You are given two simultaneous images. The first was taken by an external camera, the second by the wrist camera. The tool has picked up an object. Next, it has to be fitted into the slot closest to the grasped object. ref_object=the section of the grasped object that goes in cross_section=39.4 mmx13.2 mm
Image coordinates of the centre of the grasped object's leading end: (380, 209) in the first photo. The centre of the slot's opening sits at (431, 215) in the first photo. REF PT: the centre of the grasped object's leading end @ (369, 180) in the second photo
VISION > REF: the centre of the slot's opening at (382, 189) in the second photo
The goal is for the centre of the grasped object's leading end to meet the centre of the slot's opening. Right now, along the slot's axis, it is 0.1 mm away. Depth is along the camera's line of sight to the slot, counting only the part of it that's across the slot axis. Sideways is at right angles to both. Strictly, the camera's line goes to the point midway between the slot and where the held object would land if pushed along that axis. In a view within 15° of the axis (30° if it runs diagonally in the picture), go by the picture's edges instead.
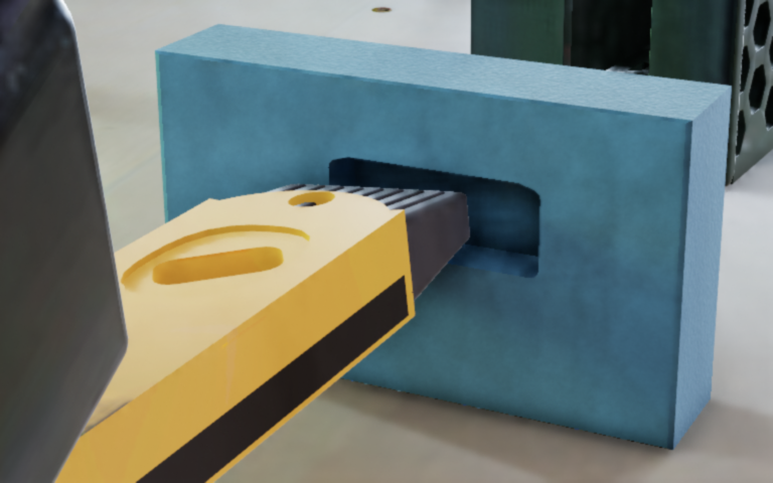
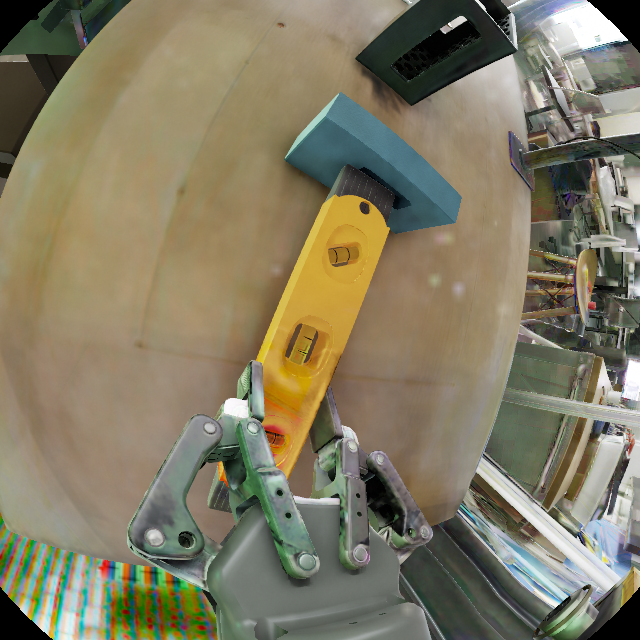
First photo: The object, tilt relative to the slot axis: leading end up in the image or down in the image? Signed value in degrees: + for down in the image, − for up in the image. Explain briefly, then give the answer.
Leading end at (380, 209)
50 mm back along its center line: (248, 299)
If it were straight, that would be at (248, 299)
The difference has a component of 0.7 px up in the image
At about 5.81 px/mm, that's 0.7 / 5.81 = 0.1 mm
Its tail end leans asin(0.1 / 50) = 0° that way
Answer: 0
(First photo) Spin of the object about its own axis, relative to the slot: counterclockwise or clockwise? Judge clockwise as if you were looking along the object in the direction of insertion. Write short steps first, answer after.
Across its leading end, its midline runs from (377, 185) to (382, 232)
Matched to the slot, that would run from (379, 185) to (380, 232)
So it's rolled about 6° counterclockwise
Answer: Counterclockwise
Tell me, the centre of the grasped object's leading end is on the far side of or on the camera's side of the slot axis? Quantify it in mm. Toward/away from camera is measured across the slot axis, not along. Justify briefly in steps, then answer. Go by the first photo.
The first photo: leading end at (380, 209), slot at (431, 215)
The second photo: leading end at (369, 180), slot at (382, 189)
Let g be the gap along the axis, d the offset away from the first photo's camera, and s the offset downward in the first photo
s ≈ -6.8 mm
In the first photo it looks 7.3 mm out along the axis: 0.53 g + 0.85 d + 0.02 s = 7.3
In the second photo it looks -2.7 mm out along the axis: 0.84 g + 0.11 d + 0.53 s = -2.7
Solving: g = -0.1 mm, d = 8.8 mm
Answer: Far side, 8.8 mm
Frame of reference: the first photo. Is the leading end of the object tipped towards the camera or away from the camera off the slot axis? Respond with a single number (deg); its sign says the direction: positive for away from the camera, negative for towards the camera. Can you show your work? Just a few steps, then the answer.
If it were straight, the object would be seen about 33° from end-on
It's seen about 33° from end-on
Its tail end leans 33 - 33 = 0°
Answer: 0
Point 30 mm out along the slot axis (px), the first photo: (359, 268)
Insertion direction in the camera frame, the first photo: [0.45, -0.33, 0.83]
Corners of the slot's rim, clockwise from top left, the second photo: (349, 175), (365, 166), (413, 204), (396, 209)
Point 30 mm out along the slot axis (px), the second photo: (368, 225)
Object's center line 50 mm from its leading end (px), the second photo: (343, 243)
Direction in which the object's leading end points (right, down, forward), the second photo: [0.37, -0.92, 0.08]
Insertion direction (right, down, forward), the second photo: [0.37, -0.92, 0.07]
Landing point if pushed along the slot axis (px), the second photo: (369, 180)
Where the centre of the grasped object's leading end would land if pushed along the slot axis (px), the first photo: (380, 209)
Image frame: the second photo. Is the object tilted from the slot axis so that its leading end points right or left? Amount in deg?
0°
